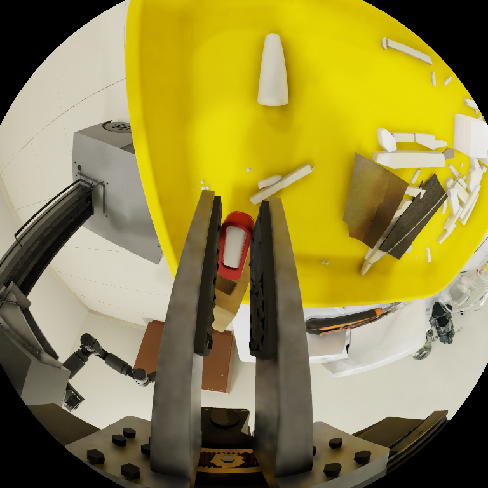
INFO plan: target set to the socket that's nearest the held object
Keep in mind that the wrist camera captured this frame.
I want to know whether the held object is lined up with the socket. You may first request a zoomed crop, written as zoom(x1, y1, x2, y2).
zoom(160, 220, 300, 360)
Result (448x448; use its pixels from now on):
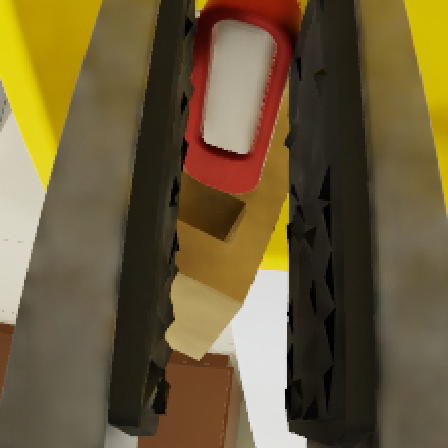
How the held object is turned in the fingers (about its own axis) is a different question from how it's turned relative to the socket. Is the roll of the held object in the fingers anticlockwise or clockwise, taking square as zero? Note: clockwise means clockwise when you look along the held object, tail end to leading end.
clockwise
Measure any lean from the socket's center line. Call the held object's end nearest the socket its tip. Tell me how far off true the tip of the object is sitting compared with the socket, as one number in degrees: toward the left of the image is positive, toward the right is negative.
-8.5°
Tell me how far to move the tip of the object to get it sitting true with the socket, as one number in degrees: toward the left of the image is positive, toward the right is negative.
8.5°
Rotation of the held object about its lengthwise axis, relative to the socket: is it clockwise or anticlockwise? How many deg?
anticlockwise, 6.1 degrees
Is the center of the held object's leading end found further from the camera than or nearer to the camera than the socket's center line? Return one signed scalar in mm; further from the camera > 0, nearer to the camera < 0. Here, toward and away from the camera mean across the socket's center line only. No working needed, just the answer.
-2
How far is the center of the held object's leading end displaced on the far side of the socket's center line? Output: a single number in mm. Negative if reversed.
-2
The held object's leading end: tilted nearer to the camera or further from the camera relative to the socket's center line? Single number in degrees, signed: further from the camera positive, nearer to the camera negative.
8.4
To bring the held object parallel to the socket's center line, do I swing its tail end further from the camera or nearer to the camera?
further
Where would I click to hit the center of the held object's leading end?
(223, 172)
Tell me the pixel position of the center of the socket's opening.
(203, 206)
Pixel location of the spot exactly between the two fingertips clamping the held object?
(250, 4)
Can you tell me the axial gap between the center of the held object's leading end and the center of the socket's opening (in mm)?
14 mm
